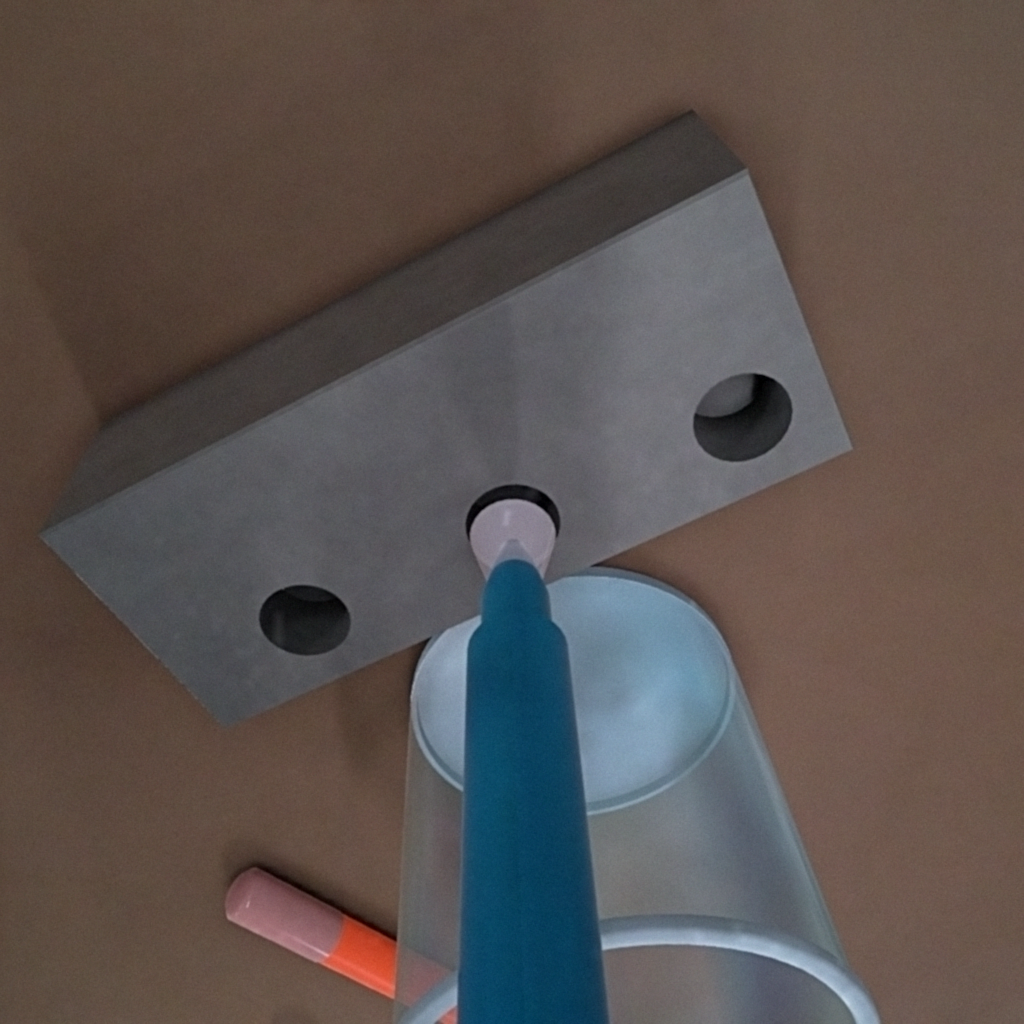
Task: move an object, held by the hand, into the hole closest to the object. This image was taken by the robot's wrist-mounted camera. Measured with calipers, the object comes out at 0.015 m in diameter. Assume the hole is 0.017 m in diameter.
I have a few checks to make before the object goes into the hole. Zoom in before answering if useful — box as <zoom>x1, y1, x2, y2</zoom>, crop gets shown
<zoom>340, 380, 730, 770</zoom>
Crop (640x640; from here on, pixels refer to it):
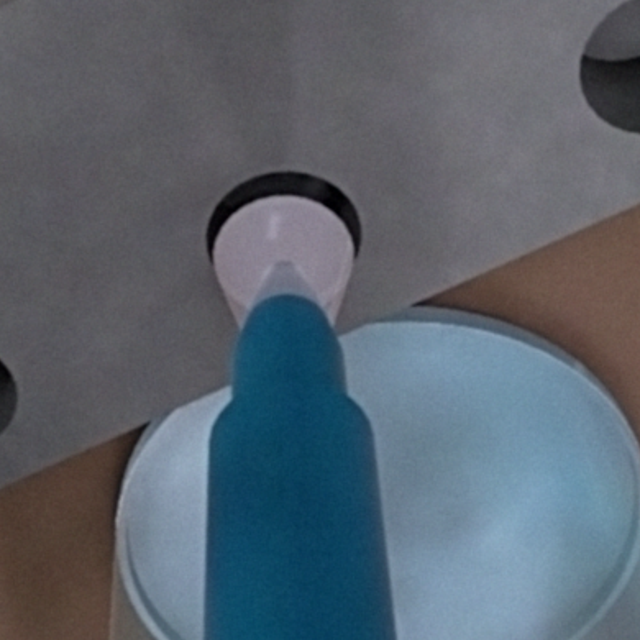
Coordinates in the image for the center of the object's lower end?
(283, 247)
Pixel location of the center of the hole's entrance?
(284, 237)
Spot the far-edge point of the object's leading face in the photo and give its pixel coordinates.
(288, 302)
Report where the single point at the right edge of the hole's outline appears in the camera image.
(362, 229)
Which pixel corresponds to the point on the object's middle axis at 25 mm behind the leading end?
(288, 382)
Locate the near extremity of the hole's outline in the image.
(277, 171)
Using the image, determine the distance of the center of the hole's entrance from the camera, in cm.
18.4 cm
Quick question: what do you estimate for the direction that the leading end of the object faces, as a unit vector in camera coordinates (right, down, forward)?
[-0.02, -0.50, 0.87]
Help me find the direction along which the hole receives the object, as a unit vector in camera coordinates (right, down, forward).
[-0.06, -0.55, 0.84]
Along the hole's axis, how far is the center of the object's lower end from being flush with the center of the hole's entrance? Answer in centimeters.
0.2 cm
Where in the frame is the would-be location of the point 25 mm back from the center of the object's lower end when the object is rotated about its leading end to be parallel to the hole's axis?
(298, 394)
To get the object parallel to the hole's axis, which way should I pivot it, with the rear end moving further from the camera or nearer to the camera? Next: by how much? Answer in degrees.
3.6 degrees further
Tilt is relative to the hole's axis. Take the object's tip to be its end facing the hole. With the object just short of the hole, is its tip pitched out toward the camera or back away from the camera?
Back away from the camera
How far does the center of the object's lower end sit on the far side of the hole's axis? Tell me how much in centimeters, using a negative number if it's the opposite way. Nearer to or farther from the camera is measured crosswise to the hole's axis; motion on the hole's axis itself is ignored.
0.0
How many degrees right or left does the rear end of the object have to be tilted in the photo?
1.8° right.
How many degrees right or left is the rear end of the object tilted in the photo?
1.8° left.
